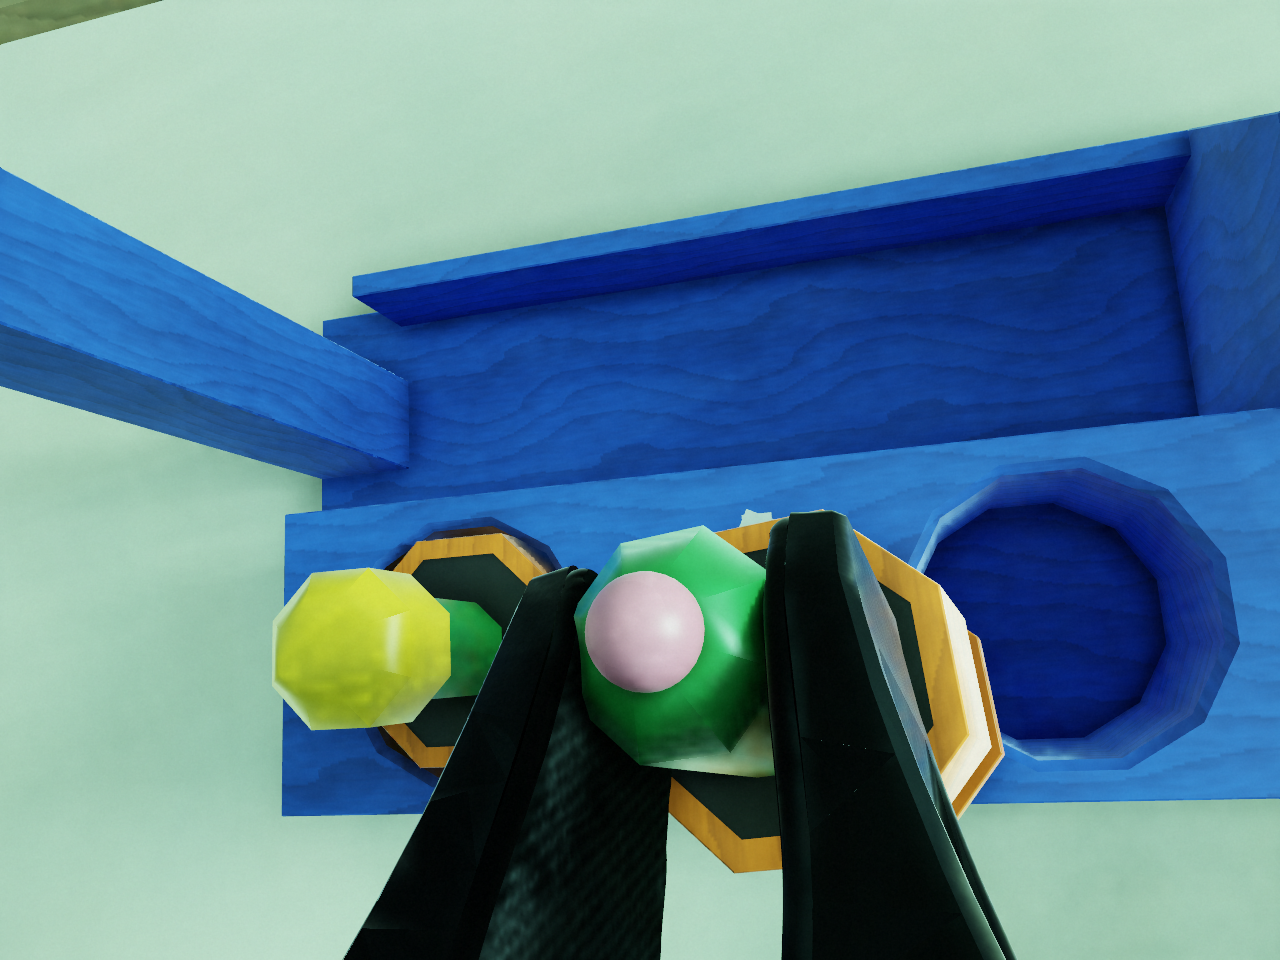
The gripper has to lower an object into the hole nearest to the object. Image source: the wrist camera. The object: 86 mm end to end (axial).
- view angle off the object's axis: 13 degrees
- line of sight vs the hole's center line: 7 degrees
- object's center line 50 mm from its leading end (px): (758, 676)
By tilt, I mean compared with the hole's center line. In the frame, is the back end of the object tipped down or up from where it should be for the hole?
up
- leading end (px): (857, 715)
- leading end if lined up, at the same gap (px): (1066, 609)
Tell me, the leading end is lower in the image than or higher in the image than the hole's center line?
lower
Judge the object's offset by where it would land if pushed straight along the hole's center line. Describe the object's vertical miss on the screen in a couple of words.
Too far down
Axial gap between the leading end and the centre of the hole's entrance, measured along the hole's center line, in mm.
Can't tell exactly when looking along the axis: roughly 2 to 20 mm. A side view would settle it.
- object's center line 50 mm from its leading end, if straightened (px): (825, 743)
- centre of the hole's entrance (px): (1061, 611)
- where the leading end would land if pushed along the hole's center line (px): (859, 713)
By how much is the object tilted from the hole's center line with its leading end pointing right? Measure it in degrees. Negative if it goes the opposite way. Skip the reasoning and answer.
+8
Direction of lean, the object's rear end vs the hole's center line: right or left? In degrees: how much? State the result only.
left, 8 degrees
